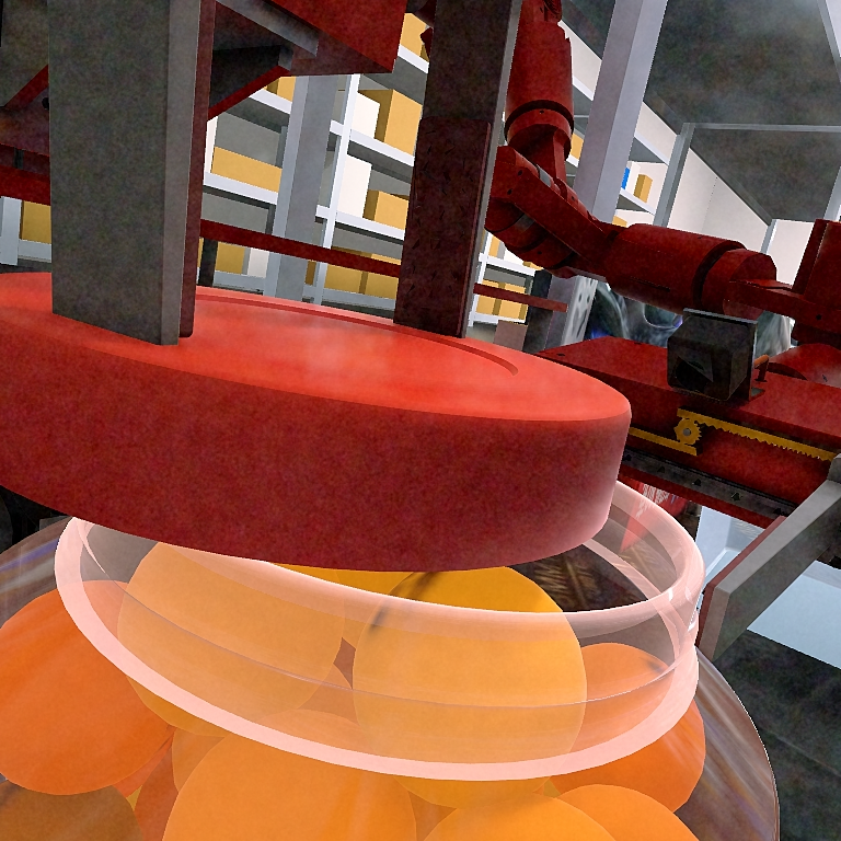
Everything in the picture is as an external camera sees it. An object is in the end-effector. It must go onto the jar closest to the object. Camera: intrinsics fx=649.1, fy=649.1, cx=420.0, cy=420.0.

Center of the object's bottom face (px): (309, 427)
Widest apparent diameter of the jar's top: 628 px
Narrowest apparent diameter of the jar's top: 196 px
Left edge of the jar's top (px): (117, 413)
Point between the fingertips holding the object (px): (325, 329)
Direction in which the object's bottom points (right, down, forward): [-0.19, 0.96, 0.22]
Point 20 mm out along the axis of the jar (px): (427, 377)
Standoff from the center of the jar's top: 4.4 mm
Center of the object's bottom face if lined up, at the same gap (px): (412, 448)
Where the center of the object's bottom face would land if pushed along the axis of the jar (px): (306, 447)
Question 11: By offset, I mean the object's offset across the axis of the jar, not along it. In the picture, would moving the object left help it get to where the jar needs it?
No
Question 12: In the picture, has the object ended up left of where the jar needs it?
Yes
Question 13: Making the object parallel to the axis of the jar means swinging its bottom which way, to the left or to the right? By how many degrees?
Left, 1 deg
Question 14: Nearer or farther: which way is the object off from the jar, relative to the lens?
Farther
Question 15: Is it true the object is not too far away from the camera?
No
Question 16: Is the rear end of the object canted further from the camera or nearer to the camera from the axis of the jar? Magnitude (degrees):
Nearer, 1 deg
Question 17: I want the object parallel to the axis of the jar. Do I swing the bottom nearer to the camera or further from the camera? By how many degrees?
Nearer, 1 deg
